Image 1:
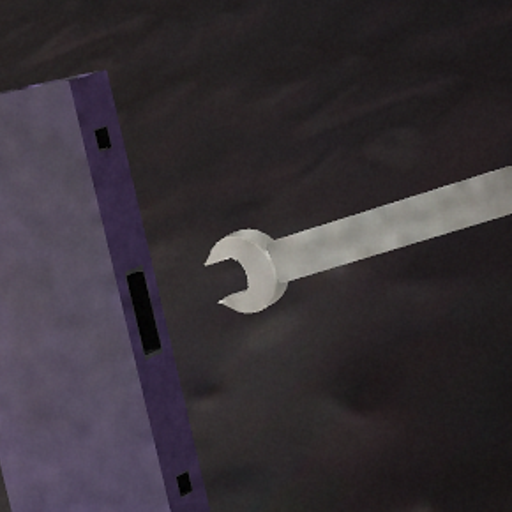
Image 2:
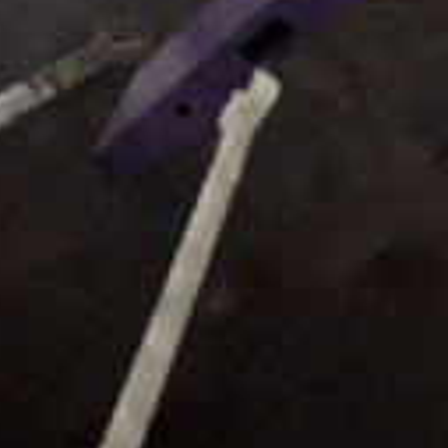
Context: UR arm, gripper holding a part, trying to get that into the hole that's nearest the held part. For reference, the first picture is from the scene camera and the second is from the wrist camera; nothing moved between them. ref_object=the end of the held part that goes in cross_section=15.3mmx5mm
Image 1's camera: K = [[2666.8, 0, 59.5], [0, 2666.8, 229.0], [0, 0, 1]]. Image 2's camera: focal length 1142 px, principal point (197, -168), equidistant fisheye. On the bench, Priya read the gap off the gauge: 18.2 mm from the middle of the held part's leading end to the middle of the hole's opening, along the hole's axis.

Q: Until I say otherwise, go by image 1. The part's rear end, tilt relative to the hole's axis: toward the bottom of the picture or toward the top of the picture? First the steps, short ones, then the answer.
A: Leading end at (216, 280)
50 mm back along its center line: (432, 214)
If it were straight, that would be at (443, 247)
The difference has a component of 34.6 px toward the top of the picture
At about 5.62 px/mm, that's 34.6 / 5.62 = 6.2 mm
Its rear end leans asin(6.2 / 50) = 7° that way, so its leading end points toward the bottom of the picture
Answer: Up

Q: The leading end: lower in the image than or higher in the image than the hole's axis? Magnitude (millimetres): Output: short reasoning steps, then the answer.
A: Leading end at (216, 280), hole at (143, 312)
Gap along the axis ≈ 18.2 mm
Pushed straight in, it lands at (140, 292)
Its miss has a component of 20.7 px toward the top of the picture
Scale that way ≈ 5.15 px/mm
Offset = 20.7 / 5.15 = 4.0 mm
Answer: 4.0 mm higher

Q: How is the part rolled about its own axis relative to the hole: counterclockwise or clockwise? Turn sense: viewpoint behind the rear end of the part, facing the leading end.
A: Counterclockwise

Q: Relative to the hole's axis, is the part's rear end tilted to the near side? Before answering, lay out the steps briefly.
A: If it were straight, the part would be seen about 55° from end-on
It's seen about 53° from end-on
Its rear end leans 55 - 53 = 2° to the near side, so its leading end points to the far side
Answer: Yes

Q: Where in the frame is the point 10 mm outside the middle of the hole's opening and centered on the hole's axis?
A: (185, 306)

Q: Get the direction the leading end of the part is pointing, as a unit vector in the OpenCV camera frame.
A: [-0.73, 0.25, 0.64]

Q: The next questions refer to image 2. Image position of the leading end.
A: (256, 84)

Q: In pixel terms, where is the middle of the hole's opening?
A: (265, 40)

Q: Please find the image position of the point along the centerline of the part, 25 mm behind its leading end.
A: (230, 156)

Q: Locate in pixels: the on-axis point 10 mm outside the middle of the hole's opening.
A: (254, 68)

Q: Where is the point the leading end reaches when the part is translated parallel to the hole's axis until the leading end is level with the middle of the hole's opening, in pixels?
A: (277, 33)

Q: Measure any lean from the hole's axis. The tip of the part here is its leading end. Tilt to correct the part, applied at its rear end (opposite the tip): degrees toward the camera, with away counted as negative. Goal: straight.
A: -7°

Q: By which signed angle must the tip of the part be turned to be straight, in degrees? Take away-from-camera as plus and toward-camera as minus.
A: -7°

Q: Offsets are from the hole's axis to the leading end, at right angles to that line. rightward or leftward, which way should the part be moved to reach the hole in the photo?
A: leftward

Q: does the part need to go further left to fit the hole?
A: yes
